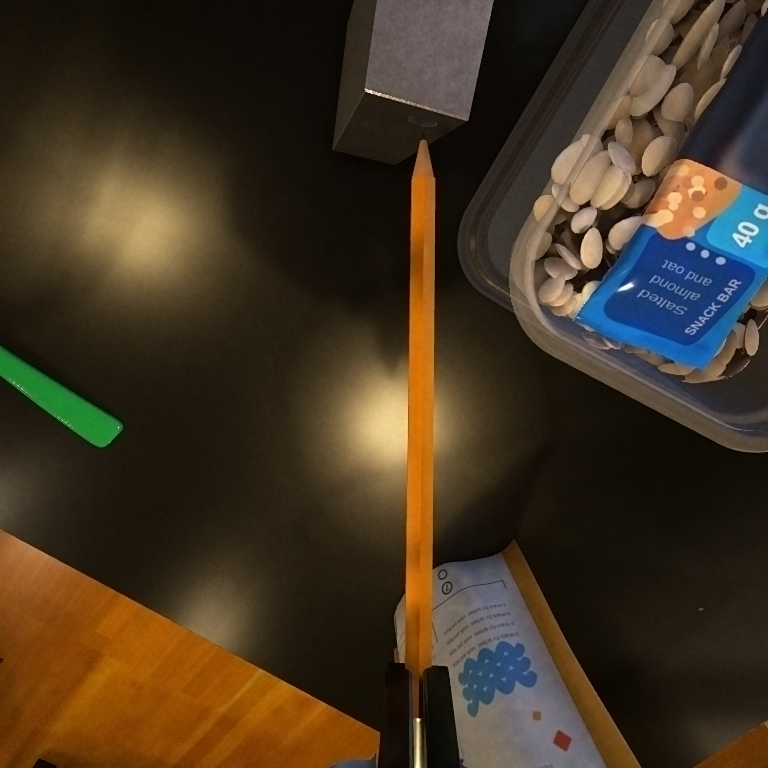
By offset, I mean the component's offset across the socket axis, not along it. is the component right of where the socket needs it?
yes
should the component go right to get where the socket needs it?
no
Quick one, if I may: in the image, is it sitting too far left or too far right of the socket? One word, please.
right
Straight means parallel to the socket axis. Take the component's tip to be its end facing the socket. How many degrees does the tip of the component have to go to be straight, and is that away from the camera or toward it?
24°, toward the camera
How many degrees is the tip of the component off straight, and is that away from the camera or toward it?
24°, away from the camera
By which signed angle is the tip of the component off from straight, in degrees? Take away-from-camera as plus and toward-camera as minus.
+24°
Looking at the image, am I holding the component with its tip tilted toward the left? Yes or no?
Yes
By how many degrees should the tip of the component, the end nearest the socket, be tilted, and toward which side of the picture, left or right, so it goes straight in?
9° to the right
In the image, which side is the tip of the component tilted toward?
Left
